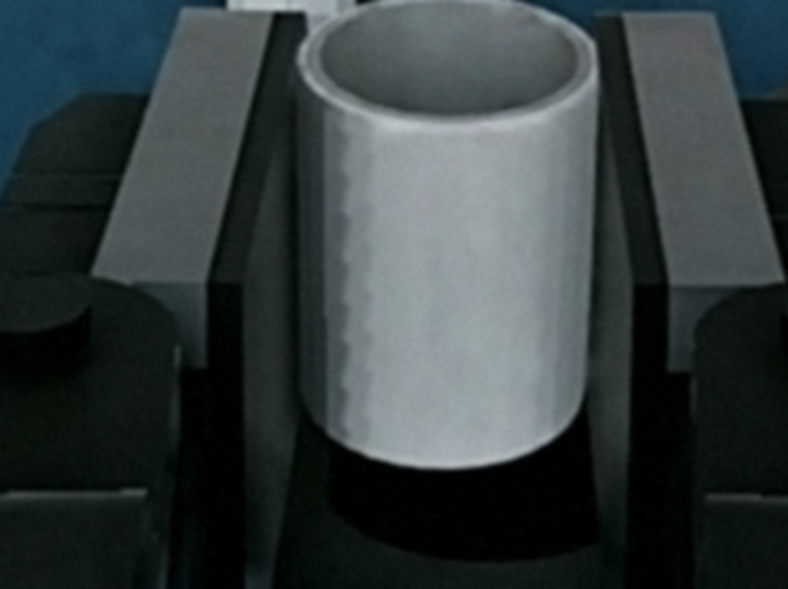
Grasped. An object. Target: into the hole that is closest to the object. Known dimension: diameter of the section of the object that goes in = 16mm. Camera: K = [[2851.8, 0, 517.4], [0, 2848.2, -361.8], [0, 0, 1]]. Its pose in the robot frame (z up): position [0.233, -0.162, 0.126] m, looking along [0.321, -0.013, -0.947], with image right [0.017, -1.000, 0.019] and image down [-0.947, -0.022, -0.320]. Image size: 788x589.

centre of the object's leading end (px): [442, 390]
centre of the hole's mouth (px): [486, 473]
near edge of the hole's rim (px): [485, 562]
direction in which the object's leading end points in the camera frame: [-0.03, 0.95, 0.30]
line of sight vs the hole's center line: 61.2°
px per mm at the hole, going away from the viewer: 8.5
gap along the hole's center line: 10 mm
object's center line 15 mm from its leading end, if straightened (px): [447, 136]
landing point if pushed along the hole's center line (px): [439, 547]
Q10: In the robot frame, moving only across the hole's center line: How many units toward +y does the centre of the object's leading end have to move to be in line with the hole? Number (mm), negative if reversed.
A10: -3
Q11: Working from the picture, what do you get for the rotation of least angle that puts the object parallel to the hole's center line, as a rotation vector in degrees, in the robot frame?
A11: [0, 5, 0]
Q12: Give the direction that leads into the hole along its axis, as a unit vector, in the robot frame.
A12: [-0.86, 0.00, -0.52]
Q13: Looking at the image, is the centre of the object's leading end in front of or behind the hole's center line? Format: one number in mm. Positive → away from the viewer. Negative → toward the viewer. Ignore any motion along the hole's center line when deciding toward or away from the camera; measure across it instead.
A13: -8
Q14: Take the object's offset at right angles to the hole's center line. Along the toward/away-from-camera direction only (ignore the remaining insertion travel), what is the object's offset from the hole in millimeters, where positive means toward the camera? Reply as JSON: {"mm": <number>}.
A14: {"mm": 8}
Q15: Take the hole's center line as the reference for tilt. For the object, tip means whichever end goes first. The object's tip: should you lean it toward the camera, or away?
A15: toward
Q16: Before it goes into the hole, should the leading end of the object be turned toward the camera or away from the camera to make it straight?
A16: toward
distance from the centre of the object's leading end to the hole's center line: 9 mm
